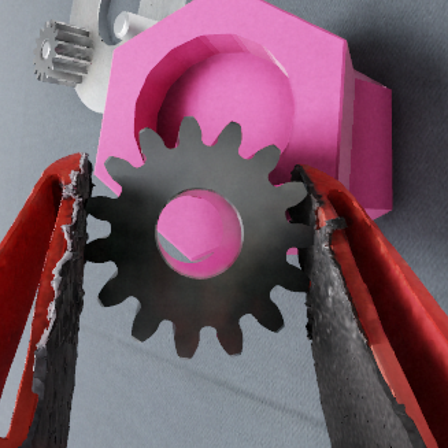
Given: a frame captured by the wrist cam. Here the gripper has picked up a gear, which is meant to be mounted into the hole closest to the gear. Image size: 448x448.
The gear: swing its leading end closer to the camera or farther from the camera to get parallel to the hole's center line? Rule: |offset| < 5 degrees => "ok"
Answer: Closer
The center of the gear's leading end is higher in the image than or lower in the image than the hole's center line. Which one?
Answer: Lower
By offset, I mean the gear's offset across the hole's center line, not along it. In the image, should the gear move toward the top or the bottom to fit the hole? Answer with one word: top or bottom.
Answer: top
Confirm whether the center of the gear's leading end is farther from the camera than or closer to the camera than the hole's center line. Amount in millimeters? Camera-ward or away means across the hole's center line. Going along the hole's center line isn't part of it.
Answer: Closer, 14.0 mm
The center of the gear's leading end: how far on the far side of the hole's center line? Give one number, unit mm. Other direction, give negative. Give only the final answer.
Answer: -14.0
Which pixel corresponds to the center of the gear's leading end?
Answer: (189, 228)
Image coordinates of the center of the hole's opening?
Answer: (207, 112)
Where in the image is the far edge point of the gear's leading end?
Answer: (107, 187)
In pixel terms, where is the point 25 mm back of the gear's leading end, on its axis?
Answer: (199, 232)
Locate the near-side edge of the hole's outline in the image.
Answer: (288, 140)
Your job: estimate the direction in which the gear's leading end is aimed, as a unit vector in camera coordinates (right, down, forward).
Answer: [0.01, 0.20, 0.98]
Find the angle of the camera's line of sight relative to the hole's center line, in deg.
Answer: 25 degrees
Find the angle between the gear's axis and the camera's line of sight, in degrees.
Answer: 4 degrees
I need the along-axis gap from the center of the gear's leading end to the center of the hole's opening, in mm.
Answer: 16.4 mm
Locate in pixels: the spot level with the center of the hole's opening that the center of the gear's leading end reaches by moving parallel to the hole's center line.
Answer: (213, 230)
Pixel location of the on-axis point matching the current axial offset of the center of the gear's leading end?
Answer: (185, 96)
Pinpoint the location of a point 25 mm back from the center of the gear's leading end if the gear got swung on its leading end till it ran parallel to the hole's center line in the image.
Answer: (139, 224)
